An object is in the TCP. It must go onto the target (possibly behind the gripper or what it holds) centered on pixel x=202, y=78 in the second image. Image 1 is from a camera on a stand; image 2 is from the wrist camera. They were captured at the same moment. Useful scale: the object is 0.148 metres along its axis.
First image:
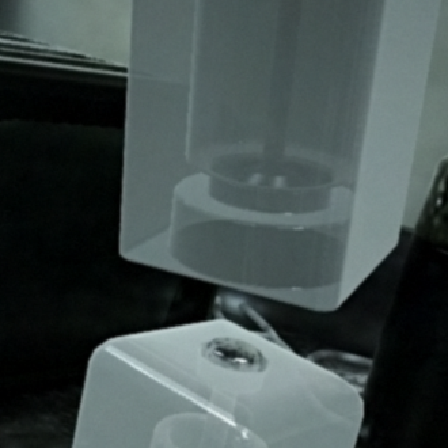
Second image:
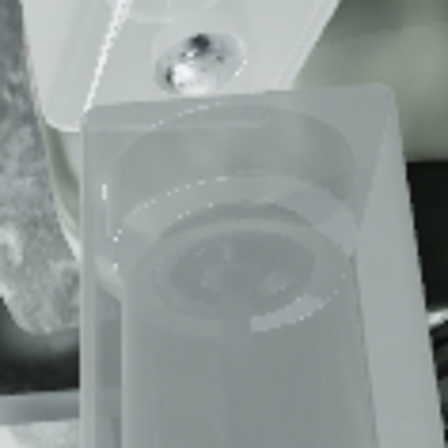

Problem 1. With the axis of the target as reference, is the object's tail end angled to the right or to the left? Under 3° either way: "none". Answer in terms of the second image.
Left
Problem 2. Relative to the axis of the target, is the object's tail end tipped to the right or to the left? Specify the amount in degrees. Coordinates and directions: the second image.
8° left
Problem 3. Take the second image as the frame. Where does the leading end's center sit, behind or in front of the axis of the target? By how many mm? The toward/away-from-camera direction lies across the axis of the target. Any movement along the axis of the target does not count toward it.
0.6 mm behind
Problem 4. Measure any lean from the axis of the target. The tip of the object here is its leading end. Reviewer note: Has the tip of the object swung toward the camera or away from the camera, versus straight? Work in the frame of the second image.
The tip has swung 6° away from the camera.
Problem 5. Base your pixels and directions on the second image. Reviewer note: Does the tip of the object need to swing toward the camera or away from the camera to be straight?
The tip needs to swing 6° toward the camera.
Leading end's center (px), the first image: [262, 250]
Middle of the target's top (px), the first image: [236, 344]
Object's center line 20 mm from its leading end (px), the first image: [272, 161]
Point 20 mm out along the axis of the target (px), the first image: [257, 260]
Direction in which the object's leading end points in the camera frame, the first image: [-0.04, 0.93, 0.37]
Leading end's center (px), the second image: [227, 186]
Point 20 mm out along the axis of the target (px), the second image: [226, 172]
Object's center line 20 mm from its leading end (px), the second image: [234, 286]
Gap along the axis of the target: 22.4 mm
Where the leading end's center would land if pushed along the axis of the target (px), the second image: [201, 80]
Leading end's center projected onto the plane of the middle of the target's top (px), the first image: [239, 345]
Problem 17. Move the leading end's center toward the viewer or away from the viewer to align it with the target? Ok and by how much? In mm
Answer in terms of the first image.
0.4 mm away
